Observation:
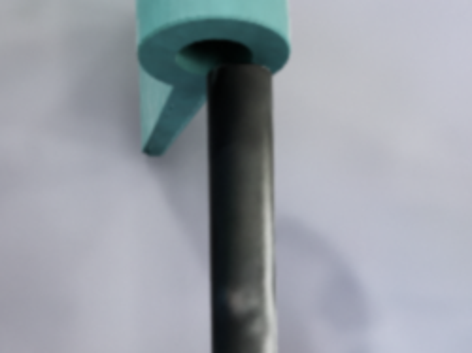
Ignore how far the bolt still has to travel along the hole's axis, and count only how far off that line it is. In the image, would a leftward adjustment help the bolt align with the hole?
Yes
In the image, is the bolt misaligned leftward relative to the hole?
No
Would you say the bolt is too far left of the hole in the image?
No
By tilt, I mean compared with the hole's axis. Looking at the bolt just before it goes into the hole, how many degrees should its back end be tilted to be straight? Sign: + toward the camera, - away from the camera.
+4°
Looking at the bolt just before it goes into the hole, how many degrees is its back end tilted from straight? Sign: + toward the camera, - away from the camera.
-4°
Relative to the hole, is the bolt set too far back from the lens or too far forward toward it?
Too far back from the lens, 4 mm.
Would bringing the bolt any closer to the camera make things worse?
No
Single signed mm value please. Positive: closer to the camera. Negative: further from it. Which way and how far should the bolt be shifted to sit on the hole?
4
